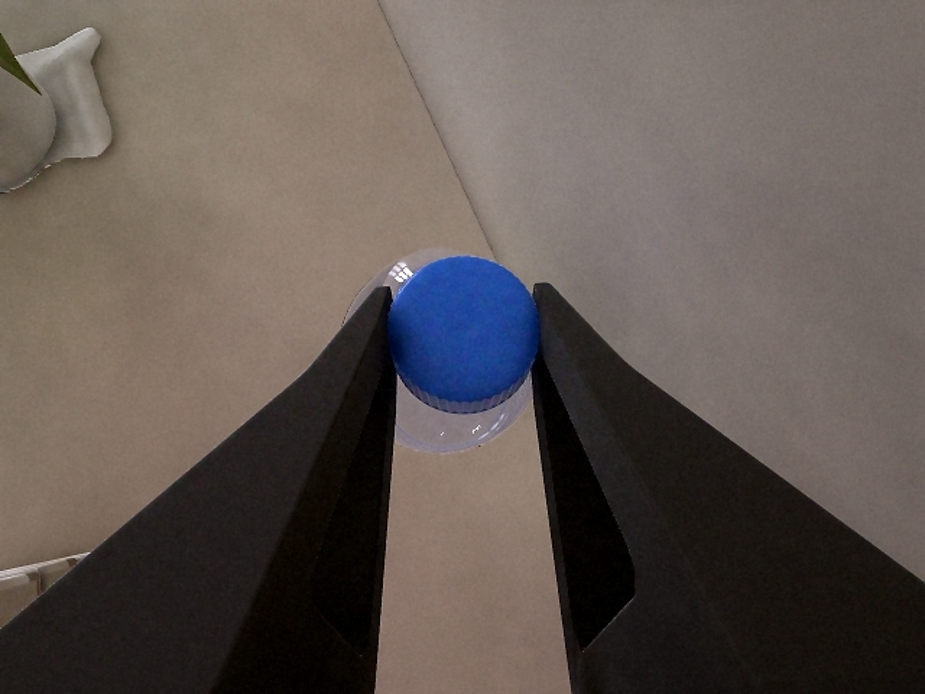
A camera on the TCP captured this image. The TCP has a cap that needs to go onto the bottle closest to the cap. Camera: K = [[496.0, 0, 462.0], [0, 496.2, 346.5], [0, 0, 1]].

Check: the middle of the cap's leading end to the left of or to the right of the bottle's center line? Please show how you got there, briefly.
Leading end at (463, 343), bottle at (437, 300)
Gap along the axis ≈ 6.1 mm
Pushed straight on, it lands at (462, 349)
Its miss has a component of 25.3 px to the right
Scale that way ≈ 4.51 px/mm
Offset = 25.3 / 4.51 = 5.6 mm
Final answer: Right
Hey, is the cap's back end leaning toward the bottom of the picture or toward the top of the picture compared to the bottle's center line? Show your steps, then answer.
Leading end at (463, 343)
10 mm back along its center line: (463, 329)
If it were straight, that would be at (464, 332)
The difference has a component of 3.1 px toward the top of the picture
At about 5.16 px/mm, that's 3.1 / 5.16 = 0.6 mm
Its back end leans asin(0.6 / 10) = 3° that way, so its leading end points toward the bottom of the picture
Final answer: Up
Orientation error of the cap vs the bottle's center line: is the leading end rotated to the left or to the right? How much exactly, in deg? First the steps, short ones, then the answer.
Leading end at (463, 343)
10 mm back along its center line: (463, 329)
If it were straight, that would be at (464, 332)
The difference has a component of 0.6 px to the left
At about 5.31 px/mm, that's 0.6 / 5.31 = 0.1 mm
Its back end leans asin(0.1 / 10) = 1° that way, so its leading end points to the right
Final answer: 1° right
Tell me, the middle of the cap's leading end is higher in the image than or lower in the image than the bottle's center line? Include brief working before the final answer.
Leading end at (463, 343), bottle at (437, 300)
Gap along the axis ≈ 6.1 mm
Pushed straight on, it lands at (462, 349)
Its miss has a component of 48.6 px toward the bottom of the picture
Scale that way ≈ 4.36 px/mm
Offset = 48.6 / 4.36 = 11.1 mm
Final answer: Lower
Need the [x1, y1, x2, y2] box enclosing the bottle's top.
[380, 247, 494, 356]
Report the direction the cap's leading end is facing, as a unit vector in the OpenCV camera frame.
[-0.01, 0.27, 0.96]
